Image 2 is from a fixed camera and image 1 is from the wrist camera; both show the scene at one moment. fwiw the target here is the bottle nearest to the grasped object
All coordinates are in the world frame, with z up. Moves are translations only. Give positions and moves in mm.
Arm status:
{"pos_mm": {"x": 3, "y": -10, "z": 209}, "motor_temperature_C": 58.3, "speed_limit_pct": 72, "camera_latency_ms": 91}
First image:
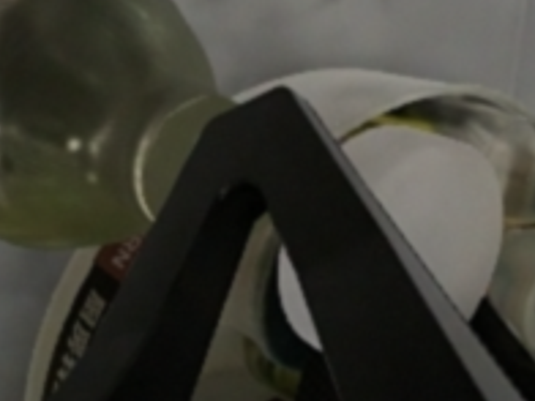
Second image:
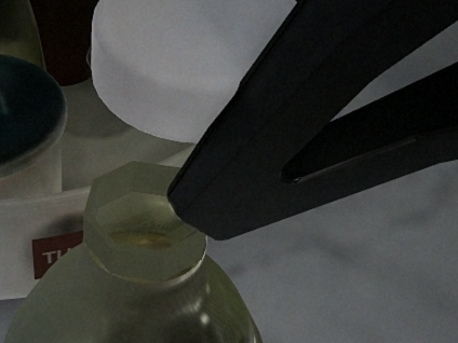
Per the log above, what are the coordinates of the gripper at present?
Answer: {"x": 3, "y": -10, "z": 209}
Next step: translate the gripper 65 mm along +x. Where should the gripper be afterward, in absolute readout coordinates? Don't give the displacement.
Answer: {"x": 68, "y": -10, "z": 209}
